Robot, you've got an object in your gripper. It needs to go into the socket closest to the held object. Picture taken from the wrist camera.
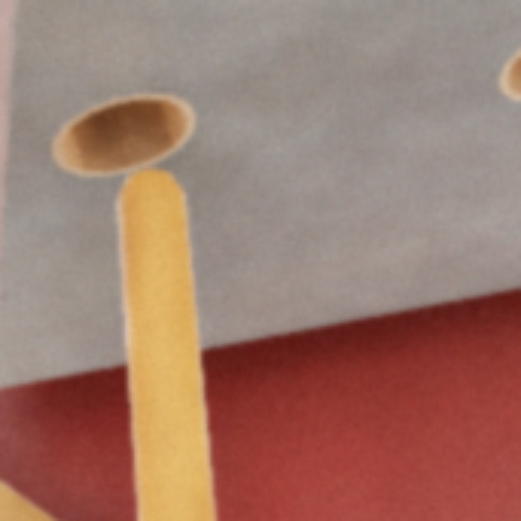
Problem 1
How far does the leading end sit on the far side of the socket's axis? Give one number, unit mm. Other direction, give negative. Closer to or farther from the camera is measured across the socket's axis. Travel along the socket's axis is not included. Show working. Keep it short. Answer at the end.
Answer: Leading end at x=149, y=180, socket at x=124, y=136
Gap along the axis ≈ 5.3 mm
Pushed straight in, it lands at x=128, y=108
Its miss has a component of 25.3 px to the near side
Scale that way ≈ 7.71 px/mm
Offset = 25.3 / 7.71 = 3.3 mm
So: -3.3
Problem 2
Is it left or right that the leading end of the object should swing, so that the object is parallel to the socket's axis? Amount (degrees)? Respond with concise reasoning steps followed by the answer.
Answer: Leading end at x=149, y=180
20 mm back along its center line: x=173, y=479
If it were straight, that would be at x=232, y=468
The difference has a component of 59.5 px left
At about 16.52 px/mm, that's 59.5 / 16.52 = 3.6 mm
Its back end leans asin(3.6 / 20) = 10° that way, so its leading end points right
So: 10 degrees left
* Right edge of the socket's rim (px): x=188, y=117
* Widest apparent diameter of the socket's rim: 130 px
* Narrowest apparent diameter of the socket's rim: 64 px
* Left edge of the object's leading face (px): x=115, y=184
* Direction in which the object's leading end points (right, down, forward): [-0.08, -0.96, 0.27]
